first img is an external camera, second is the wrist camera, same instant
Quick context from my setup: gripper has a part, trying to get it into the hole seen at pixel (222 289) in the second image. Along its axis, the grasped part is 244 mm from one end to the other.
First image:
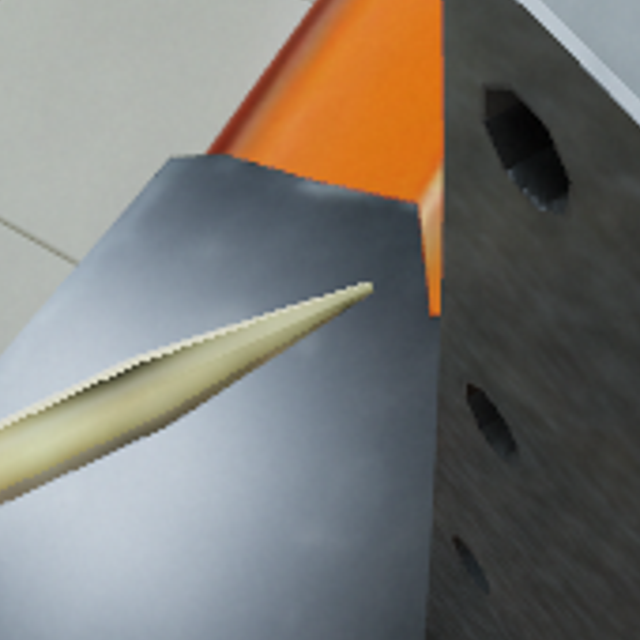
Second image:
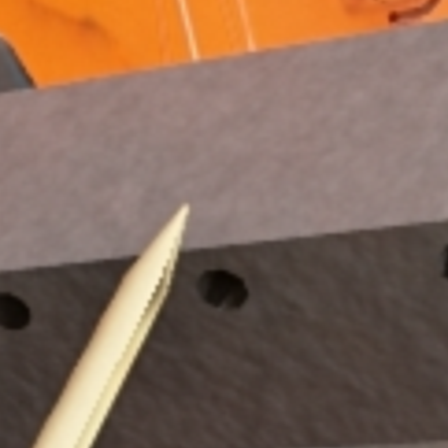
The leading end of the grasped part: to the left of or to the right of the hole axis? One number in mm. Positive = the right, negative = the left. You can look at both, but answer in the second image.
-7.7
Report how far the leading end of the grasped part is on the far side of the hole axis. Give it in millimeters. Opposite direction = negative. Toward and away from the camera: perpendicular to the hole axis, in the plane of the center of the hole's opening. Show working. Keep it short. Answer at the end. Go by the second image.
The second image: leading end at (185, 207), hole at (222, 289)
The first image: leading end at (371, 287), hole at (492, 426)
Let g be the gap along the axis, d the offset away from the second image's camera, and s the offset to the right in the second image
s ≈ -7.7 mm
In the second image it looks -6.7 mm out along the axis: 0.68 g + 0.74 d + 0.02 s = -6.7
In the first image it looks 2.0 mm out along the axis: 0.96 g + 0.1 d - 0.25 s = 2.0
Solving: g = 1.1 mm, d = -9.9 mm
So: -9.9
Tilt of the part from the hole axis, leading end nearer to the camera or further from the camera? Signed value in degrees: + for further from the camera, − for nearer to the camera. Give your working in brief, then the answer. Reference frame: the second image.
If it were straight, the part would be seen about 41° from end-on
It's seen about 36° from end-on
Its rear end leans 41 - 36 = 5° nearer to the camera, so its leading end points further from the camera
So: 5
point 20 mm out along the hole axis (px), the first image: (214, 593)
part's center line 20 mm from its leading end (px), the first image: (94, 418)
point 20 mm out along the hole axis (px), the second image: (172, 404)
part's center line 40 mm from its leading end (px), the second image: (70, 428)
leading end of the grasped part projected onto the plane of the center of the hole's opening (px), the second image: (188, 202)
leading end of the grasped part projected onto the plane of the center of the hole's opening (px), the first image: (384, 279)
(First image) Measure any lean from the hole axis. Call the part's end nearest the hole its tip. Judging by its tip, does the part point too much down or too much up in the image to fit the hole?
down
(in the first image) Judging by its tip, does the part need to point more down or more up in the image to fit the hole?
up
